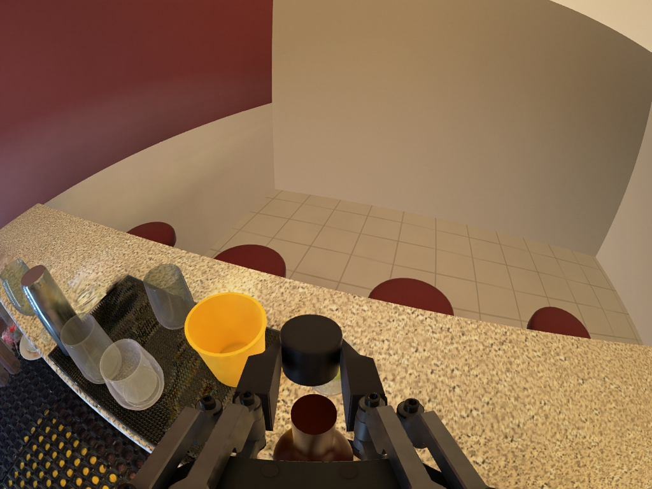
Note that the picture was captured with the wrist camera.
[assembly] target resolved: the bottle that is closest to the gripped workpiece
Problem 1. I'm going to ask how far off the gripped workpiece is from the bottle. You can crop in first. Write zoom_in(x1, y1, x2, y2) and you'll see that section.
zoom_in(250, 310, 400, 460)
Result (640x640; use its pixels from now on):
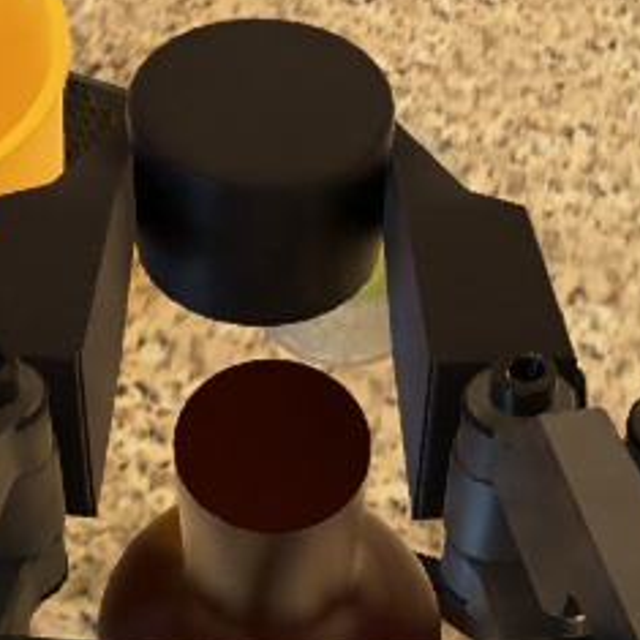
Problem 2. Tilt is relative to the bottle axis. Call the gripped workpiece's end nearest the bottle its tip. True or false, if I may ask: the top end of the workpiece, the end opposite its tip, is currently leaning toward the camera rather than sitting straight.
False
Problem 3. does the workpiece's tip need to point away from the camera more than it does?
yes
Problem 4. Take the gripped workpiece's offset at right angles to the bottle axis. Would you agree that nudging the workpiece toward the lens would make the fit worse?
No
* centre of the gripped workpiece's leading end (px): [258, 234]
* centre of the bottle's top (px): [272, 441]
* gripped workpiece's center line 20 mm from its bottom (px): [260, 117]
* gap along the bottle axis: 33.5 mm
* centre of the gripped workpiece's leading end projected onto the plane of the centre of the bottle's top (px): [259, 351]
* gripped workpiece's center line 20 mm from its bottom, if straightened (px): [258, 143]
